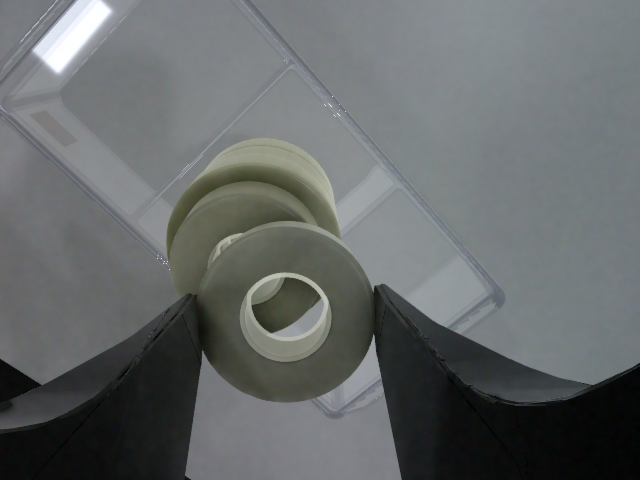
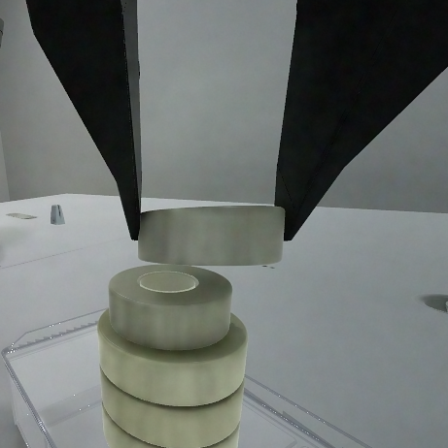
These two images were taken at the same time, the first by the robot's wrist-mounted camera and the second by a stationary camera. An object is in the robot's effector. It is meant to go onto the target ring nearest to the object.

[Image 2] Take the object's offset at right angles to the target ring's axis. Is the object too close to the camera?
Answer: Yes.

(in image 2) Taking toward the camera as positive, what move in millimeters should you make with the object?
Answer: -4.9 mm

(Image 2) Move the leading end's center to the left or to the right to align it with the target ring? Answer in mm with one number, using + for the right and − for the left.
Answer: -13.1

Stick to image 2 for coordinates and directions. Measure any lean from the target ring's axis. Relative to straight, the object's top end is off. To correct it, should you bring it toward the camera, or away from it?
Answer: toward

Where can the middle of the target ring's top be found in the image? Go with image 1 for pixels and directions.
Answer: (246, 270)

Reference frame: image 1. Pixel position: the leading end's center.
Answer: (287, 301)

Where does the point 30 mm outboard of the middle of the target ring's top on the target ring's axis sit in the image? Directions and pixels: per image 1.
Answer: (234, 315)

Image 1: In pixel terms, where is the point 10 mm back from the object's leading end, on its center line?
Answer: (286, 310)

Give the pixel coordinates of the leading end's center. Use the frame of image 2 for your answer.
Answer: (204, 260)

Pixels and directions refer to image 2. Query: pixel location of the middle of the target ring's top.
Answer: (166, 280)

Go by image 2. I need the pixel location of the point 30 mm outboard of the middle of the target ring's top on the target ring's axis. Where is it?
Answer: (168, 206)

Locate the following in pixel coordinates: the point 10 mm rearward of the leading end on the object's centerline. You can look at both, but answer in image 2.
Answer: (205, 232)

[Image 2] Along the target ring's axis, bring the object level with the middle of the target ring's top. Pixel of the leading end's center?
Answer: (202, 286)

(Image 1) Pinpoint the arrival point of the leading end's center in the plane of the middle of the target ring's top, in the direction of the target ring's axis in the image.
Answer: (288, 286)
